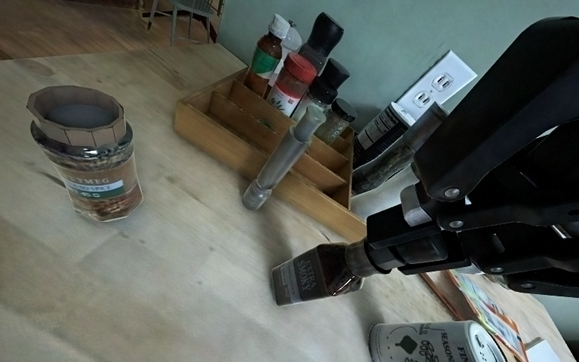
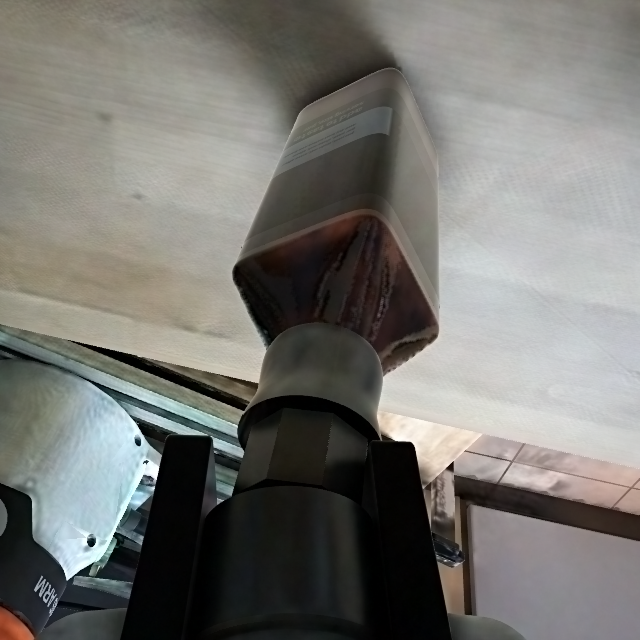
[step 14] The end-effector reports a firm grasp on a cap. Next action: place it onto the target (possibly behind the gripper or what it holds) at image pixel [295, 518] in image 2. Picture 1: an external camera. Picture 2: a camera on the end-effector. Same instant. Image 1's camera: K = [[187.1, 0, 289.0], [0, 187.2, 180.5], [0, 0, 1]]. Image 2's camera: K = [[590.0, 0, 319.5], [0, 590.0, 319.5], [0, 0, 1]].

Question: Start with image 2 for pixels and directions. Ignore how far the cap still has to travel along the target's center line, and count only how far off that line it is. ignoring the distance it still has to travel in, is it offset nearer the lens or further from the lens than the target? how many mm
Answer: nearer the lens, 2 mm
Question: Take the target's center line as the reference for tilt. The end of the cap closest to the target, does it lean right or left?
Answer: It leans left.
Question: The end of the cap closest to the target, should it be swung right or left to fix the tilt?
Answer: It should be swung right.
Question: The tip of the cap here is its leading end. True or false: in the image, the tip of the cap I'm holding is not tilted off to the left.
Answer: False
